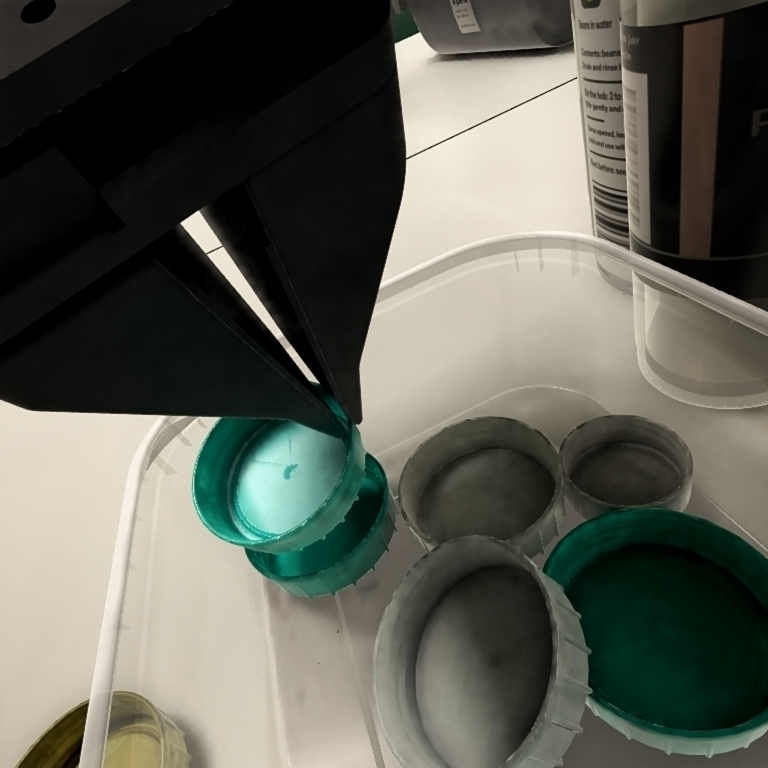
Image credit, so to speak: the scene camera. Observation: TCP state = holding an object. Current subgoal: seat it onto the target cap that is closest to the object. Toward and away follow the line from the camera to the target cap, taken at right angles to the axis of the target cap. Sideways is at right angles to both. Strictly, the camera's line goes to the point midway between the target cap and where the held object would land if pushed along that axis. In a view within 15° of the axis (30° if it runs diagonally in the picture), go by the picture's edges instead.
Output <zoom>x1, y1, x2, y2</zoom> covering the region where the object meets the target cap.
<zoom>100, 330, 420, 650</zoom>
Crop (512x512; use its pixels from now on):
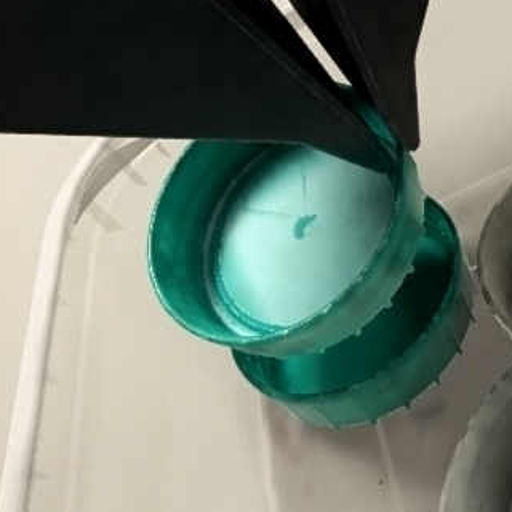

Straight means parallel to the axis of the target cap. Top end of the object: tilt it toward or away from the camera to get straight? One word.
away

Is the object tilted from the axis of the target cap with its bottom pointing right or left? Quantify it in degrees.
right, 9°

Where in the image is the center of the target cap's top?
(342, 280)

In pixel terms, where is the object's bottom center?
(308, 231)

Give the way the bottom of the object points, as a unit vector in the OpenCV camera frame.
[0.30, 0.52, 0.80]

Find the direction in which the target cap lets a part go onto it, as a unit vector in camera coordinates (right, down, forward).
[0.33, 0.74, 0.59]

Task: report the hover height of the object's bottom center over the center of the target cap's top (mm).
12.6 mm

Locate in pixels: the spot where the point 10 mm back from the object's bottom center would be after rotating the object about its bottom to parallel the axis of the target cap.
(279, 188)

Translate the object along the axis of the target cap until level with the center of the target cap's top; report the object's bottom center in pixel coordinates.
(341, 279)

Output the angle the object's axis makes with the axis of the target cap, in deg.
17°
